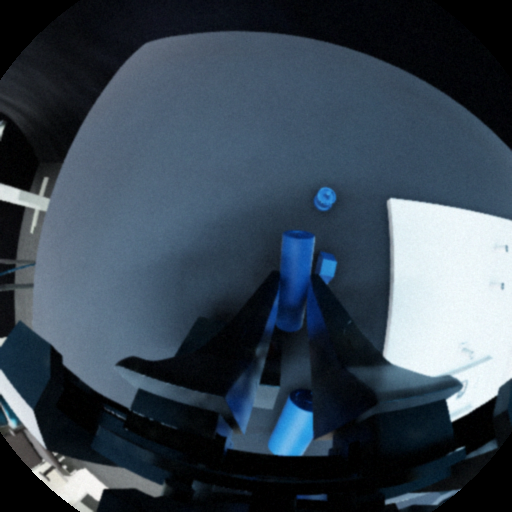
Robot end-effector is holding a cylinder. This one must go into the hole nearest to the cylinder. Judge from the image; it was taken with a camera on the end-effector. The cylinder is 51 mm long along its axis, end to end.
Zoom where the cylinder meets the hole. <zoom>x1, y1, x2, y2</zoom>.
<zoom>250, 210, 420, 380</zoom>
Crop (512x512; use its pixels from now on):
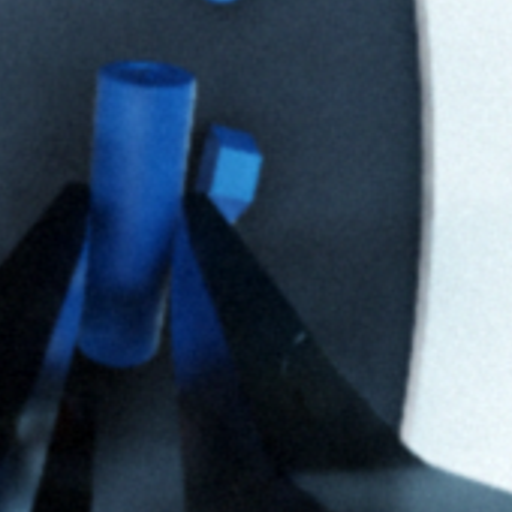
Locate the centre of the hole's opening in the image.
[26, 414]
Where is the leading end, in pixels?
[116, 345]
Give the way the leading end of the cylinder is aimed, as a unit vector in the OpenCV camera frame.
[-0.02, 0.93, 0.37]
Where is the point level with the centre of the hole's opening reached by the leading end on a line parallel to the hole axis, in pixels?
[94, 438]
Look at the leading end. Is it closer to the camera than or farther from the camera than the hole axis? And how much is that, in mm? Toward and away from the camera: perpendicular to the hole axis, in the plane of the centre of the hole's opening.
3 mm closer
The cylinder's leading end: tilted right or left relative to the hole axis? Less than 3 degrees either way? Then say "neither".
right
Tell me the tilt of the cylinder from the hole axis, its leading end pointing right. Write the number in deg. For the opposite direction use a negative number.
4
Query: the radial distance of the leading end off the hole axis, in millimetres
15
